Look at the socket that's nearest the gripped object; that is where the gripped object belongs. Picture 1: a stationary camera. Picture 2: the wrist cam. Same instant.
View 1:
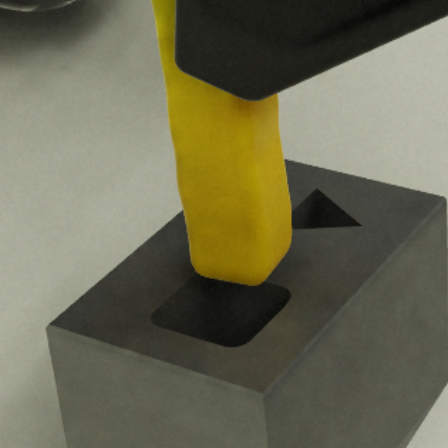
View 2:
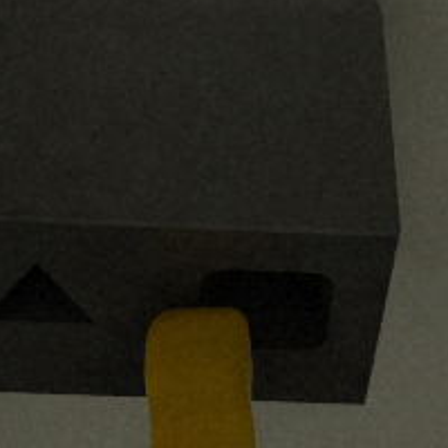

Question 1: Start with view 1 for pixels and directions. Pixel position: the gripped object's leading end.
(243, 267)
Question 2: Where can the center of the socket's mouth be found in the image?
(221, 306)
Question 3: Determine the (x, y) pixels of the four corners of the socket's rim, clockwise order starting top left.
(142, 321), (204, 264), (299, 291), (239, 351)
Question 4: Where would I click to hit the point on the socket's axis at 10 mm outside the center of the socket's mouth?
(215, 245)
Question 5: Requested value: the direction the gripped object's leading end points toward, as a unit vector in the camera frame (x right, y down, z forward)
[0.08, 0.85, 0.52]
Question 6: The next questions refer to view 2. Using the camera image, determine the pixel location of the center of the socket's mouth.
(264, 311)
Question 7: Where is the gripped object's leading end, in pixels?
(202, 326)
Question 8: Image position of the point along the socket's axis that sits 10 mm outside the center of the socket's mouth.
(264, 386)
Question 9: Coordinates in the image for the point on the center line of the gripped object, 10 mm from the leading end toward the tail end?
(201, 404)
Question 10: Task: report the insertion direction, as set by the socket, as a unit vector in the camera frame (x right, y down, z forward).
[-0.01, -0.66, 0.75]
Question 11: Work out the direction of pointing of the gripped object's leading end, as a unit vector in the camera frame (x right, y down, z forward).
[-0.02, -0.67, 0.74]
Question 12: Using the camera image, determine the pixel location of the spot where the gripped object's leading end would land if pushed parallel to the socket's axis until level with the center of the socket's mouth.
(203, 312)
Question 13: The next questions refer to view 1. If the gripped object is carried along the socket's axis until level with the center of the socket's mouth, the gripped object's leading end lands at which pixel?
(244, 278)
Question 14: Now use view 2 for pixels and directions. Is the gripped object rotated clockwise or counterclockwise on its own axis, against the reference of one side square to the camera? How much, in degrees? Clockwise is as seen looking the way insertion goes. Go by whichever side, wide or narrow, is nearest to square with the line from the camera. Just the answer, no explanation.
counterclockwise, 5°
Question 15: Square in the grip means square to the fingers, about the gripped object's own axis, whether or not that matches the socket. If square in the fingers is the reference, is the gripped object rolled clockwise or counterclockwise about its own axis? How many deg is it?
counterclockwise, 5°
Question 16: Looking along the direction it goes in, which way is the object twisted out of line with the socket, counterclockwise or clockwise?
It's twisted 7° counterclockwise out of line.
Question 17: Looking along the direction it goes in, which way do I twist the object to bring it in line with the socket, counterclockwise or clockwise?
Twist it 7° clockwise.
